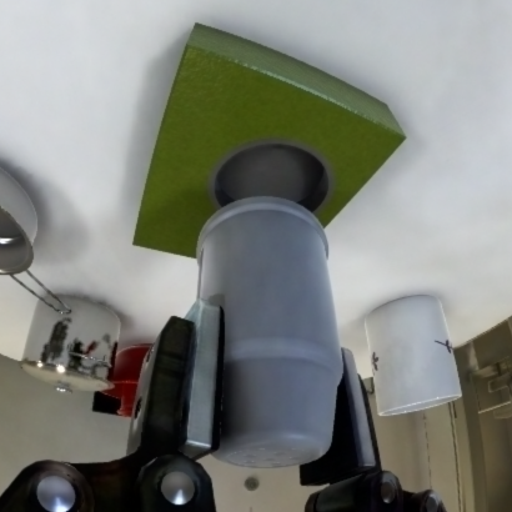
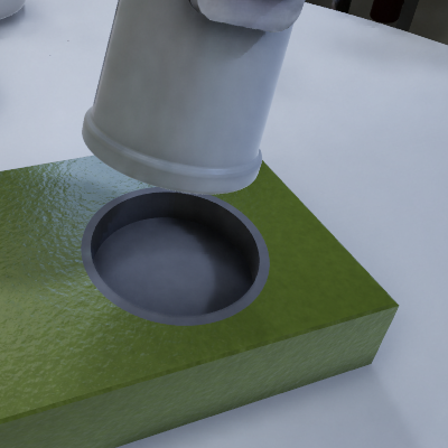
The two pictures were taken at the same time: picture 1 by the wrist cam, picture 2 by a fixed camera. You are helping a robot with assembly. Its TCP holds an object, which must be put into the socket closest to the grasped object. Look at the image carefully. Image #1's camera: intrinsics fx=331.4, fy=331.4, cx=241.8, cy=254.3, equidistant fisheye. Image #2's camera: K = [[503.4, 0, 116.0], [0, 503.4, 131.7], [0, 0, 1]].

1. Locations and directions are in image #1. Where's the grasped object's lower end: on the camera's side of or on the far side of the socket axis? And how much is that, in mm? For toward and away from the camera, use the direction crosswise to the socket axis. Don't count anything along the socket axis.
1 mm to the camera's side
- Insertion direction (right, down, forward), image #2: [-0.01, 0.84, 0.54]

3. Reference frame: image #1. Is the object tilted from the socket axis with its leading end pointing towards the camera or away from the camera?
Away
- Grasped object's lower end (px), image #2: [168, 149]
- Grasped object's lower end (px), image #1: [262, 250]
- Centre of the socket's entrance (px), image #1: [271, 189]
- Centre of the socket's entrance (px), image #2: [173, 245]
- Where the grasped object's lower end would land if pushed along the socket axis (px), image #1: [259, 189]
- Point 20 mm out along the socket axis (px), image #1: [275, 227]
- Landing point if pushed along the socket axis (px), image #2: [161, 235]
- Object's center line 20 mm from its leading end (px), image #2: [187, 76]
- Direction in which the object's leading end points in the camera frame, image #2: [-0.19, 0.90, 0.38]
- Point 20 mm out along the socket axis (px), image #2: [179, 190]

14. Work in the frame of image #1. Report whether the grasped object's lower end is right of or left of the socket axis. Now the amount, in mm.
5 mm left
